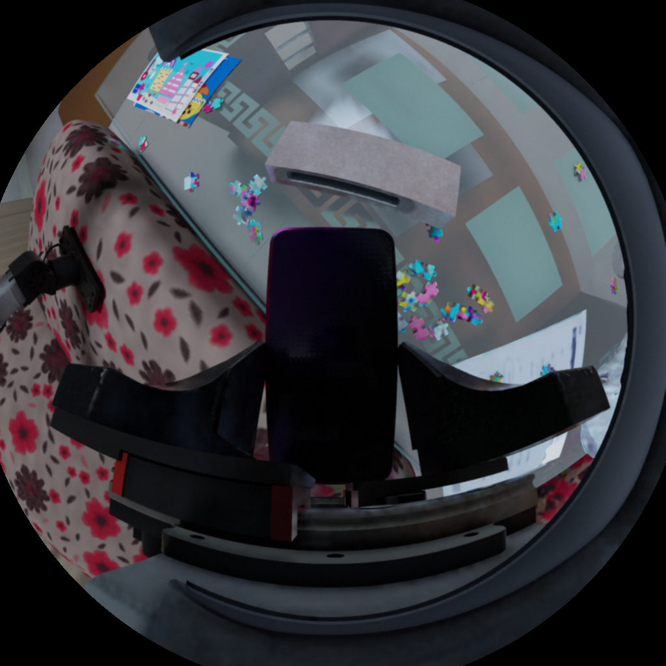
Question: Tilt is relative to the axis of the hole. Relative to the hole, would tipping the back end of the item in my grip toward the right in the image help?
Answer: No
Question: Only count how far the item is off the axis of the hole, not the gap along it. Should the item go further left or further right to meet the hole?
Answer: left
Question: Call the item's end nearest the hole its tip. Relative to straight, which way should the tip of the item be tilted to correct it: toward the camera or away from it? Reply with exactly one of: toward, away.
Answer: toward
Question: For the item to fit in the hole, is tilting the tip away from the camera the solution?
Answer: No
